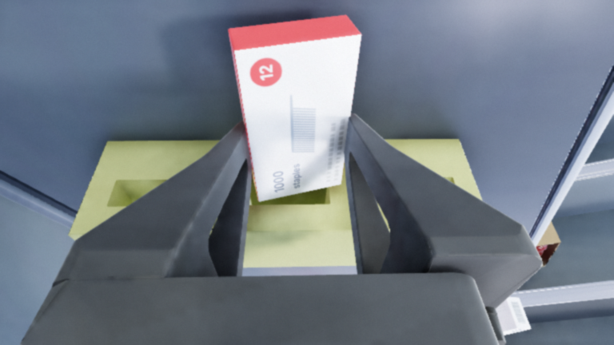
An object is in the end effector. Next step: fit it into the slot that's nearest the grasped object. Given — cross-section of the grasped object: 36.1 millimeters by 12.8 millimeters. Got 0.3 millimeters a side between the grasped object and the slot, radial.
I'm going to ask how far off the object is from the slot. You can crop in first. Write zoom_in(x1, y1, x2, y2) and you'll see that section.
zoom_in(130, 0, 410, 280)
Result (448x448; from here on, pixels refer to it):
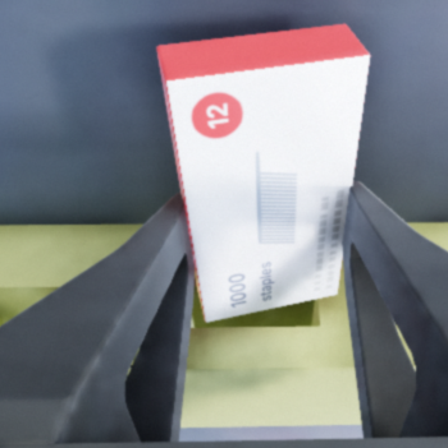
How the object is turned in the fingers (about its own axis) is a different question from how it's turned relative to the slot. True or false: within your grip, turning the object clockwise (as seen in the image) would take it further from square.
False
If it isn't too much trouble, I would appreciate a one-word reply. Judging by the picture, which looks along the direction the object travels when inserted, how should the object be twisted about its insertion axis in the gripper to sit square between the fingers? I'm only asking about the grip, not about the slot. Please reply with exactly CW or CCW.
CW
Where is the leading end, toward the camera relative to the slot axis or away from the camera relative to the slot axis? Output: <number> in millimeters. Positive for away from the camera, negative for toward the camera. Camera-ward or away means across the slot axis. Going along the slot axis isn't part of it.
2
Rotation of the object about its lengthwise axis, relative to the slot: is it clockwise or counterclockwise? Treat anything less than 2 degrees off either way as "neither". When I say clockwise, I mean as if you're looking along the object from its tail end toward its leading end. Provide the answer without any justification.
Counterclockwise
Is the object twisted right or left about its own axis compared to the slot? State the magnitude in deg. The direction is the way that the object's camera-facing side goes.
Right, 14 degrees
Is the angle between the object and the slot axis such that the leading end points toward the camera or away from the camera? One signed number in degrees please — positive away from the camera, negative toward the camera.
-5
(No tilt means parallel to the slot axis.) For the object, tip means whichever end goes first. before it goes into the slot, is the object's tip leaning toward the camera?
yes
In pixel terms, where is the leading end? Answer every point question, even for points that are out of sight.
x=267, y=291
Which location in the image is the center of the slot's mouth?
x=251, y=305
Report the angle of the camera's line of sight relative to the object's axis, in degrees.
39 degrees
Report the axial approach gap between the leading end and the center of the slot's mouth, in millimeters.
4 mm
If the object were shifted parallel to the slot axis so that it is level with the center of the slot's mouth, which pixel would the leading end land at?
x=267, y=298
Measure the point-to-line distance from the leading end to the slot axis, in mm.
5 mm
